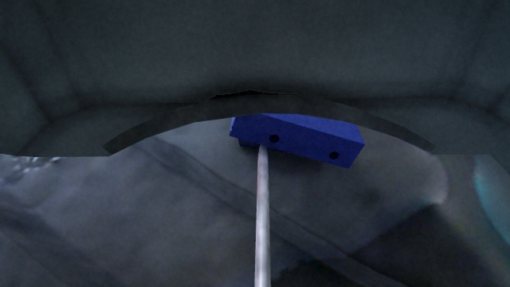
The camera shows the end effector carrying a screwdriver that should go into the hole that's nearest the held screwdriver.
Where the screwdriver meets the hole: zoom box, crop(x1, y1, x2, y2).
crop(210, 90, 310, 190)
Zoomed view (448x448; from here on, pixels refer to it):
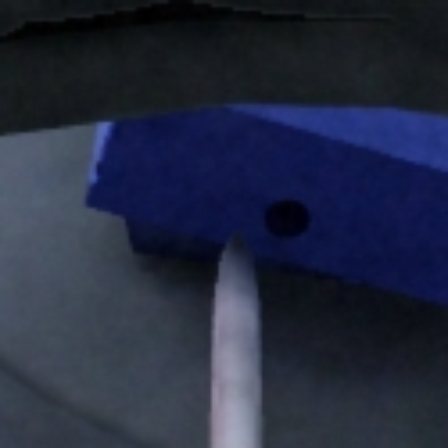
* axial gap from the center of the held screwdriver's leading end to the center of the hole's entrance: 7.5 mm
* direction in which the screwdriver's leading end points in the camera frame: [0.02, -0.54, 0.84]
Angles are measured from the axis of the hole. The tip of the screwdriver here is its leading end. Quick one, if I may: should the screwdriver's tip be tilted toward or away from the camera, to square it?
Toward
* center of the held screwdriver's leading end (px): (236, 235)
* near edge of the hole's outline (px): (287, 199)
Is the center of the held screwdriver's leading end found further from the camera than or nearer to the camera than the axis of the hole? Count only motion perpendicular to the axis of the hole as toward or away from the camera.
nearer
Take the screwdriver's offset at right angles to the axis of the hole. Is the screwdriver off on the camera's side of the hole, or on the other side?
the camera's side
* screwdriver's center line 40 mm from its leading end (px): (238, 425)
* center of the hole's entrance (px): (287, 219)
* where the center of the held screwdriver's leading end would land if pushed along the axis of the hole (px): (236, 204)
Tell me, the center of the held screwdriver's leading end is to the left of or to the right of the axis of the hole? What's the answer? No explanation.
left
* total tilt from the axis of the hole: 4°
